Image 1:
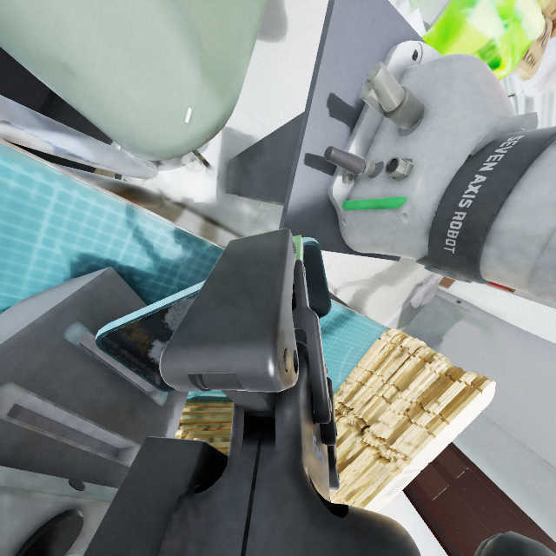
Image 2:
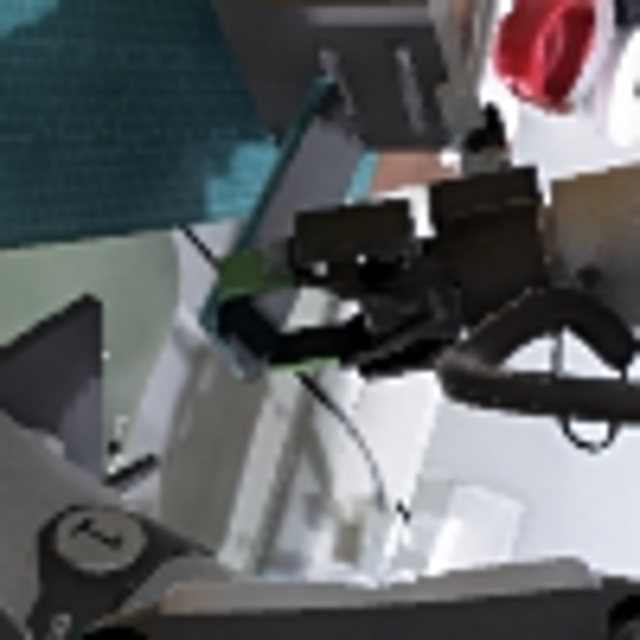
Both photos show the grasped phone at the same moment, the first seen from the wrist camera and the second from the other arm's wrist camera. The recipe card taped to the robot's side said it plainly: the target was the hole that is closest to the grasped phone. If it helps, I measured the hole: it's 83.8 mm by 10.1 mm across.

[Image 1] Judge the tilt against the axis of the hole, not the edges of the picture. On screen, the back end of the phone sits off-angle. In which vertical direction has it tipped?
Up
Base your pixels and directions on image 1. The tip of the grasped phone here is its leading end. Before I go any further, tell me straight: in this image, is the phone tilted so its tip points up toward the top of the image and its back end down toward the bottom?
No
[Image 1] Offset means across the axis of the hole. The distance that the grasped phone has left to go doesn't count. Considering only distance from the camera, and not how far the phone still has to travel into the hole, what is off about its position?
It is too close to the camera
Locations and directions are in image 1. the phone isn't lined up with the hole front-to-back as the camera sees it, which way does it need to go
back, away from the camera
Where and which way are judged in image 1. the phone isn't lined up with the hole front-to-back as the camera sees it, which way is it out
forward, toward the camera
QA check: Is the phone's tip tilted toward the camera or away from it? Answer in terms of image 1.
The tip is tilted 9° toward the camera.
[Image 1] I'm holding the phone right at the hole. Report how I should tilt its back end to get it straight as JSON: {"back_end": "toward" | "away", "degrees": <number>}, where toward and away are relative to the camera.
{"back_end": "toward", "degrees": 9}
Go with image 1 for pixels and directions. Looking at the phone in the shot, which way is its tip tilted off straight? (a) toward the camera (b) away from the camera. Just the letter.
a
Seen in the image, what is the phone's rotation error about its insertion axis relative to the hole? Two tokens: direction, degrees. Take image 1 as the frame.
anticlockwise 2
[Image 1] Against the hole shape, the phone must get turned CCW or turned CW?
CW
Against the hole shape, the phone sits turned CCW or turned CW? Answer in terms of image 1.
CCW
